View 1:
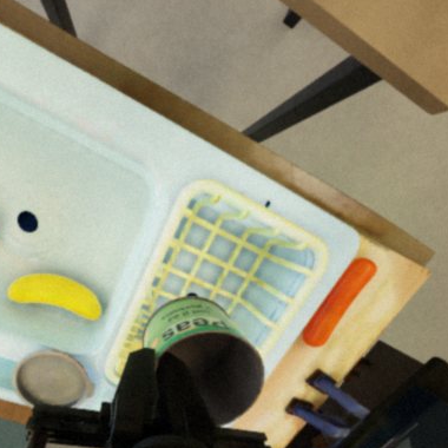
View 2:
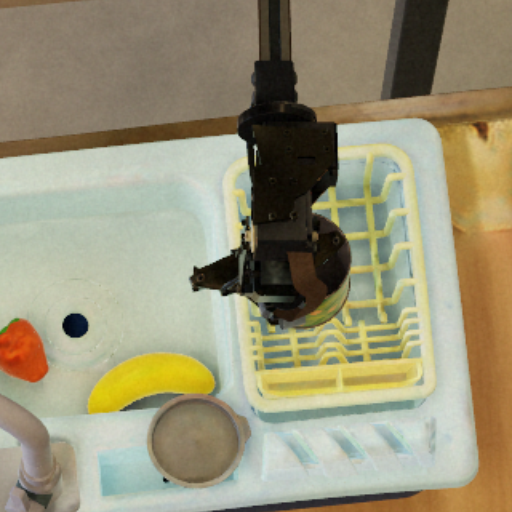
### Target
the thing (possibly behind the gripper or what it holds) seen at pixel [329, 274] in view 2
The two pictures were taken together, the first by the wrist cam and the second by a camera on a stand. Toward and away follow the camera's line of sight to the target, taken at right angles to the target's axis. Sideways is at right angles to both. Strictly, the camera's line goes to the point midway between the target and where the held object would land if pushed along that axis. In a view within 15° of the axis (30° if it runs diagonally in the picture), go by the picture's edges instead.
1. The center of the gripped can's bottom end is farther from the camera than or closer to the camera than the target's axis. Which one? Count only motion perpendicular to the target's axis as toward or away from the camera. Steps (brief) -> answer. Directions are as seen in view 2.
View 2: leading end at [301, 282], target at [329, 274]
View 1: leading end at [187, 340], target at [210, 319]
Let g be the gap along the axis, d the offset away from view 2's camera, and s the offset to the right in view 2
s ≈ -18.3 mm
In view 2 it looks -7.2 mm out along the axis: 0.29 g + 0.96 d + 0.01 s = -7.2
In view 1 it looks 3.5 mm out along the axis: 0.45 g - 0.26 d + 0.86 s = 3.5
Solving: g = 32.8 mm, d = -17.2 mm
Final answer: Closer
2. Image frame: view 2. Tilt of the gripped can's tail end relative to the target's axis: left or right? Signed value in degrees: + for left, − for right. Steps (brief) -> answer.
Leading end at [301, 282]
10 mm back along its center line: [301, 277]
If it were straight, that would be at [301, 277]
The difference has a component of 0.1 px left
At about 1.5 px/mm, that's 0.1 / 1.5 = 0.1 mm
Its tail end leans asin(0.1 / 10) = 1° that way, so its leading end points right
Final answer: +1
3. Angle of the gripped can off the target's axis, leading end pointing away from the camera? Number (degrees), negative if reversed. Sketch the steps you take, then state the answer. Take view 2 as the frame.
Leading end at [301, 282]
10 mm back along its center line: [301, 277]
If it were straight, that would be at [301, 277]
The difference has a component of 0.1 px farther from the camera
At about 1.44 px/mm, that's 0.1 / 1.44 = 0.1 mm
Its tail end leans asin(0.1 / 10) = 1° that way, so its leading end points closer to the camera
Final answer: -1
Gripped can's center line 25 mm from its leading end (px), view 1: [194, 357]
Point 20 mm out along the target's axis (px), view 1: [217, 329]
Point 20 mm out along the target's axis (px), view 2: [330, 266]
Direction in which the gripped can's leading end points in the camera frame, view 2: [-0.01, 0.29, 0.96]
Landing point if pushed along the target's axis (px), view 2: [299, 295]
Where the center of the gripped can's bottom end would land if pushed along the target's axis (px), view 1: [180, 322]
